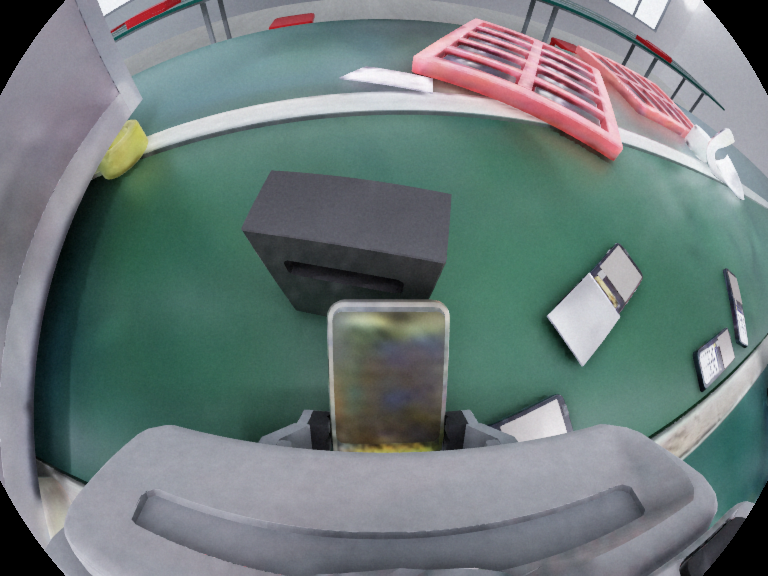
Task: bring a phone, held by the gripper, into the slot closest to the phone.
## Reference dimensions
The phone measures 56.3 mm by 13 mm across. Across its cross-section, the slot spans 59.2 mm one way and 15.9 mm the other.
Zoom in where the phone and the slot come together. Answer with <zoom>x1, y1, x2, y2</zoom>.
<zoom>180, 150, 580, 550</zoom>
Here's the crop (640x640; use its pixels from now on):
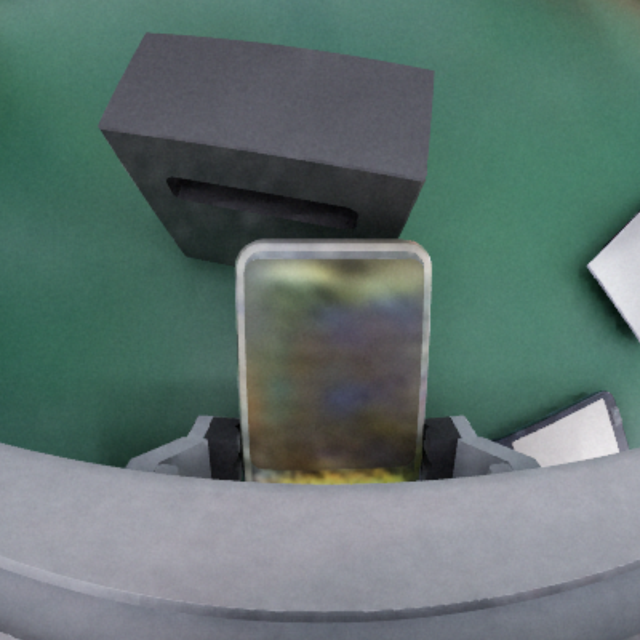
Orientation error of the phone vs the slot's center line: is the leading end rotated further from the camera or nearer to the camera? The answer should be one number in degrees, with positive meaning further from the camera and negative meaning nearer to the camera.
-23
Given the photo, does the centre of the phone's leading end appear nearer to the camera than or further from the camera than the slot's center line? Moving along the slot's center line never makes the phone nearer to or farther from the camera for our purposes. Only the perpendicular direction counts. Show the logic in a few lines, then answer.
Leading end at [333, 239], slot at [259, 203]
Gap along the axis ≈ 7.4 mm
Pushed straight in, it lands at [338, 216]
Its miss has a component of 5.0 px nearer to the camera
Scale that way ≈ 1.38 px/mm
Offset = 5.0 / 1.38 = 3.6 mm
Answer: nearer
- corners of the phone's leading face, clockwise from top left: [245, 240], [250, 238], [413, 238], [422, 240]
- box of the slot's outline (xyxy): [162, 175, 360, 231]
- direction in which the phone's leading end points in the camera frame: [0.00, -1.00, -0.01]
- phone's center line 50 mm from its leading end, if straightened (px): [300, 414]
